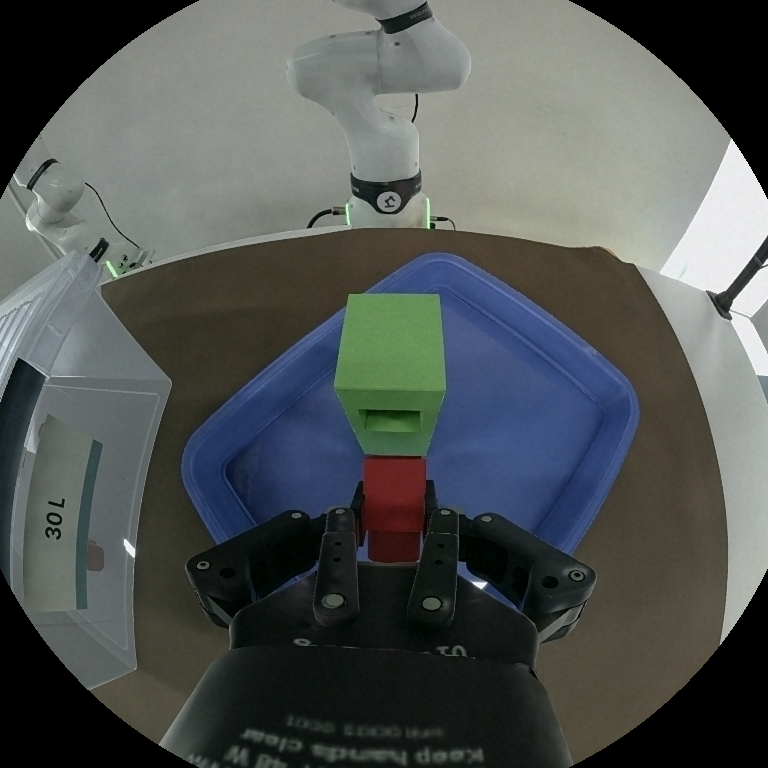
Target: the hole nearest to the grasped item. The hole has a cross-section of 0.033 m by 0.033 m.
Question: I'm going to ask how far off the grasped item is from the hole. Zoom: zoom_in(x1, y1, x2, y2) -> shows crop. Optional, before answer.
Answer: zoom_in(300, 360, 530, 590)
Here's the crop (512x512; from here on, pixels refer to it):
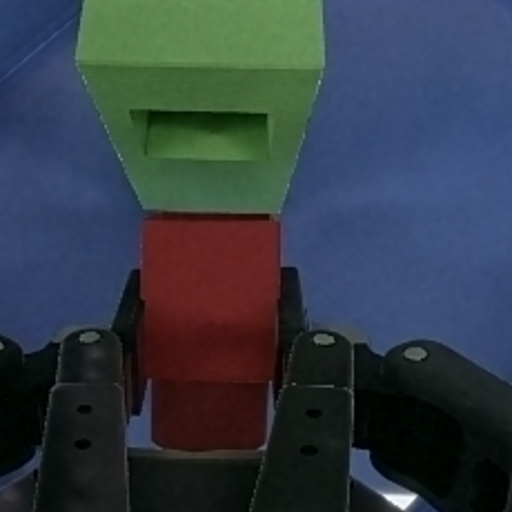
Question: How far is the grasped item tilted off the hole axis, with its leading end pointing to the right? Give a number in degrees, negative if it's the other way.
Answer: -1
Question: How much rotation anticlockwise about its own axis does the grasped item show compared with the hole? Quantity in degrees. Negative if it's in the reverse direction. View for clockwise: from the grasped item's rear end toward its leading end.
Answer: 1
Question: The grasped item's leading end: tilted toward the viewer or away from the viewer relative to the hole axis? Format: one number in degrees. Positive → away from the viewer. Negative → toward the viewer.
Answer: -17
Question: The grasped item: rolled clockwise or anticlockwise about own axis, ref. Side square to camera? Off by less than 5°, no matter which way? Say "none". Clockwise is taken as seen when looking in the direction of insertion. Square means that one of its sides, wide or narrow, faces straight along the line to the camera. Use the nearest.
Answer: none
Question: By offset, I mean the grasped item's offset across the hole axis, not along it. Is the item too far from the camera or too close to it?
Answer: Too far from the camera, by 9.5 mm.
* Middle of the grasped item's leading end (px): [214, 216]
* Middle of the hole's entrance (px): [204, 137]
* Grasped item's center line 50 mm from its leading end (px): [210, 406]
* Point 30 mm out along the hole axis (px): [198, 259]
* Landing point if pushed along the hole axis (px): [216, 151]
